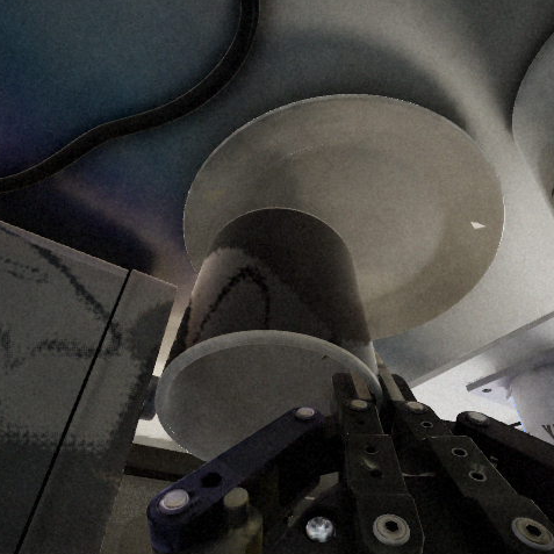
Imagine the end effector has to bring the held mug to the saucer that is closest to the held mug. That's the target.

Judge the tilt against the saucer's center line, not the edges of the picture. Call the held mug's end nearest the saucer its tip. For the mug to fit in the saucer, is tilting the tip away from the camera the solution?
No

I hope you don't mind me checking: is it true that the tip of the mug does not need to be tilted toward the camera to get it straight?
No

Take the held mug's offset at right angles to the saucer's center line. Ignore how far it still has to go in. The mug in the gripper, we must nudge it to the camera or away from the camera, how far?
Away from the camera, 4.4 mm.

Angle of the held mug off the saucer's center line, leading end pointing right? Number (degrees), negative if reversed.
-2.5

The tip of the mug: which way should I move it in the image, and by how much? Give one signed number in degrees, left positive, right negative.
-2.5°

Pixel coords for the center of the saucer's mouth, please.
(338, 261)

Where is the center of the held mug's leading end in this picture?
(280, 276)

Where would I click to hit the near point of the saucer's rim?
(358, 101)

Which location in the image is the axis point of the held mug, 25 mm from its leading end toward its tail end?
(279, 302)

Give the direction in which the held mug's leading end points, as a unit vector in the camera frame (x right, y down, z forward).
[-0.01, -0.67, 0.74]

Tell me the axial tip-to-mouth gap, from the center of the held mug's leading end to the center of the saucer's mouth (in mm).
19.0 mm

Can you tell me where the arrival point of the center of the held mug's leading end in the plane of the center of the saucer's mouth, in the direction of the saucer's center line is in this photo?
(283, 254)
